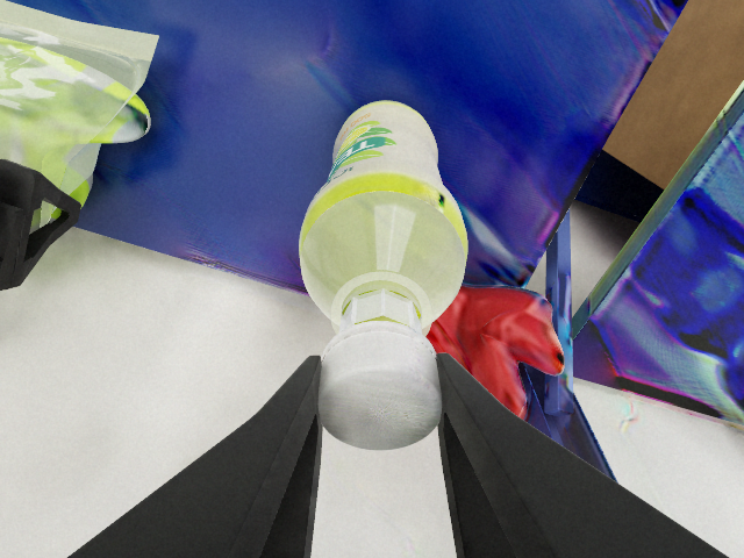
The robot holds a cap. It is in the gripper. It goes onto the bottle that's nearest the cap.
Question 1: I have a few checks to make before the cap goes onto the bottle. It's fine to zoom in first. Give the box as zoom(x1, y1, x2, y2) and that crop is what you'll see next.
zoom(270, 280, 470, 480)
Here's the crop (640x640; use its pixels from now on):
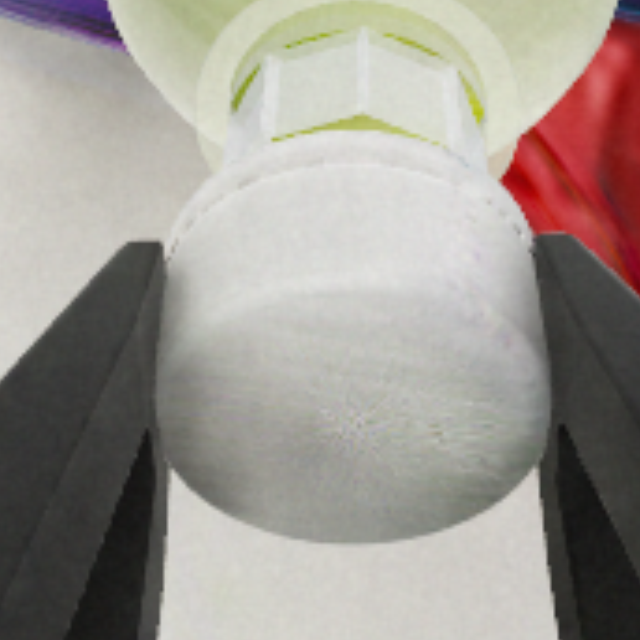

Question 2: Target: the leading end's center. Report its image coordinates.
x=351, y=274

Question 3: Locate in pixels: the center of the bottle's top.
x=356, y=212

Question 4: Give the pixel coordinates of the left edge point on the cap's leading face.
x=166, y=274

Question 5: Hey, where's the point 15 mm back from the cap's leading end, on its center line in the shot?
x=352, y=417

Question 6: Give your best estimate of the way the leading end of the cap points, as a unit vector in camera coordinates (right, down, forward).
[0.01, -0.56, 0.83]

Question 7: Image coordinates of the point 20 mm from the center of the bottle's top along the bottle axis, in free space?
x=357, y=377

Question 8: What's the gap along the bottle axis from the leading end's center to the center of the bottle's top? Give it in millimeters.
9.8 mm

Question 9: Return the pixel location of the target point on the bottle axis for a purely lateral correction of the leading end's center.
x=356, y=287

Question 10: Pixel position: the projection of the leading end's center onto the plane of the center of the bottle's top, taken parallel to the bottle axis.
x=351, y=199

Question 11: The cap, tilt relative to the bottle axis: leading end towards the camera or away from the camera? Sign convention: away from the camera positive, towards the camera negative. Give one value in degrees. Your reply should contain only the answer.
-3

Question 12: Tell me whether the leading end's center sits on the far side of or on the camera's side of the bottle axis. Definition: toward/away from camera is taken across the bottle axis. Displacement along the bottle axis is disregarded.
camera's side

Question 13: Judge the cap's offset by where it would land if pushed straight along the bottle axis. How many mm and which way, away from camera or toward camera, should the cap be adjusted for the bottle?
1.5 mm away from the camera.

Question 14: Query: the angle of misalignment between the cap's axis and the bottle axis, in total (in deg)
3°
